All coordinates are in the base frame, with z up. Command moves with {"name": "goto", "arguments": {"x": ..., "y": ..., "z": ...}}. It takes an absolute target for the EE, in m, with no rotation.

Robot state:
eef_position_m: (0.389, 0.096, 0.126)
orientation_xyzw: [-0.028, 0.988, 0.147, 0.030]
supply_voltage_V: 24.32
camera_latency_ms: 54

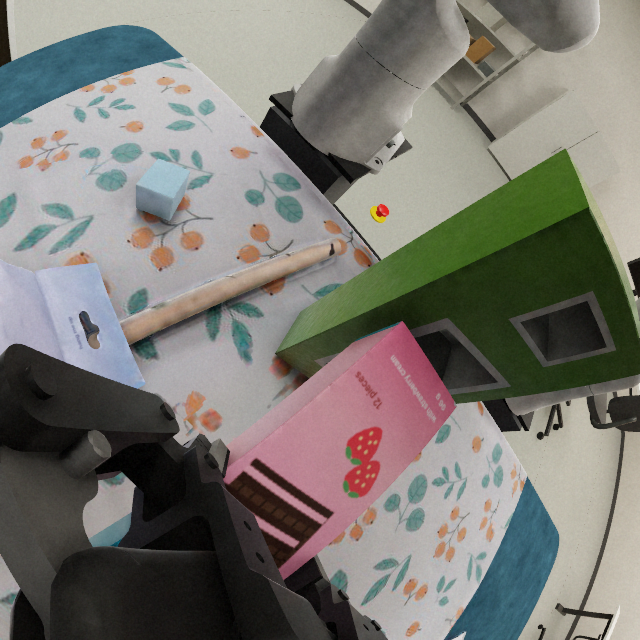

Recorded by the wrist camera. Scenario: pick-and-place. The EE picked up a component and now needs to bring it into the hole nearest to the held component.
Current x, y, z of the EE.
(0.389, 0.096, 0.126)
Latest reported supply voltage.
24.32 V
